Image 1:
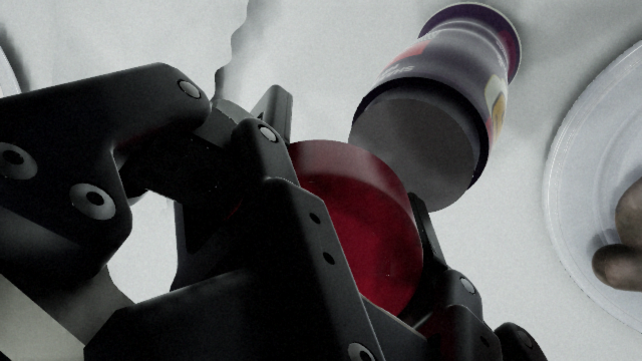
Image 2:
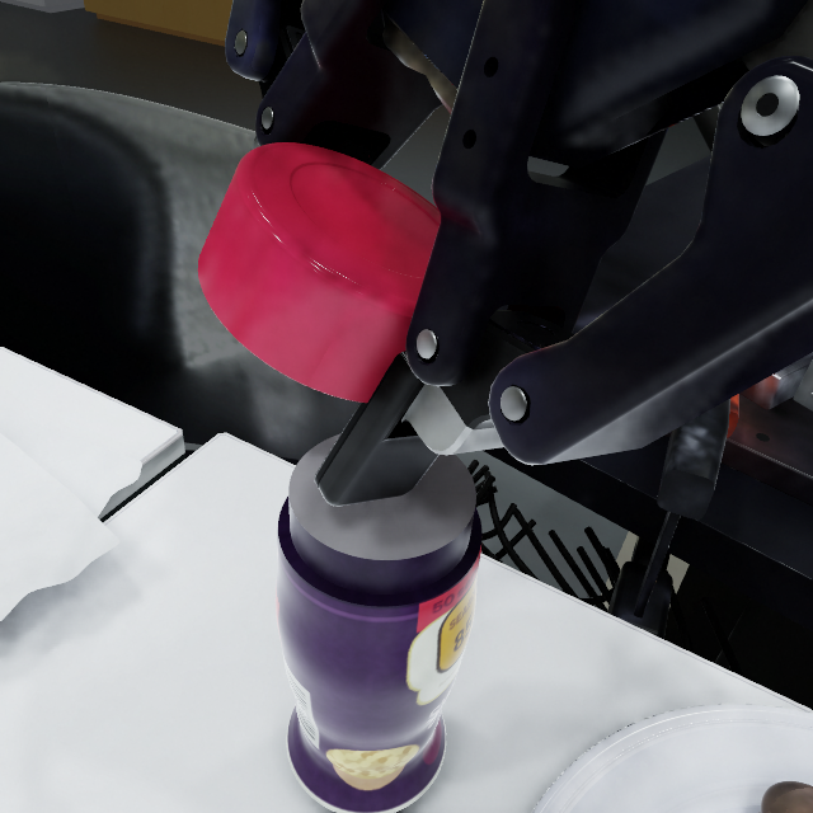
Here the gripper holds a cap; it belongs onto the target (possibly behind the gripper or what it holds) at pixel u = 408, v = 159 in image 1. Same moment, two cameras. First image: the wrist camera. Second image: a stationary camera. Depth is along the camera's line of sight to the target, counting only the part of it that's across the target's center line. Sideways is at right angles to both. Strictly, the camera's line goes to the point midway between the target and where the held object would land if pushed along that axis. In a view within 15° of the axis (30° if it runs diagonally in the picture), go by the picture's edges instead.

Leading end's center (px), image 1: (318, 224)
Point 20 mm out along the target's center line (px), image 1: (390, 190)
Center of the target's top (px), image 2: (383, 487)
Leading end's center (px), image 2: (327, 309)
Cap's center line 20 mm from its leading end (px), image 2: (373, 224)
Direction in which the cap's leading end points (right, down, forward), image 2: [-0.47, 0.68, 0.56]
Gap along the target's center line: 43.1 mm
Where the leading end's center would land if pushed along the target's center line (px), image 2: (326, 474)
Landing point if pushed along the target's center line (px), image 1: (368, 152)
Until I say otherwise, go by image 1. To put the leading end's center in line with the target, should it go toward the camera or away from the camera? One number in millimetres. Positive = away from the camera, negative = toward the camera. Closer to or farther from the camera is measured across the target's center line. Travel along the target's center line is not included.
-5.8
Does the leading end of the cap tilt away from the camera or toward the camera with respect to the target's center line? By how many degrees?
Away, 15.1 degrees
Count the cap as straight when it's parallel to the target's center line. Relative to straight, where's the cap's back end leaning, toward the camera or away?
It's leaning toward the camera.
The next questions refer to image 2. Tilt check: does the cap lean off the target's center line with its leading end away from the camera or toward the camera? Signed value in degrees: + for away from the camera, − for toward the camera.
2.6
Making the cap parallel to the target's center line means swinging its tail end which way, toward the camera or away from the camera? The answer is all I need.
Away
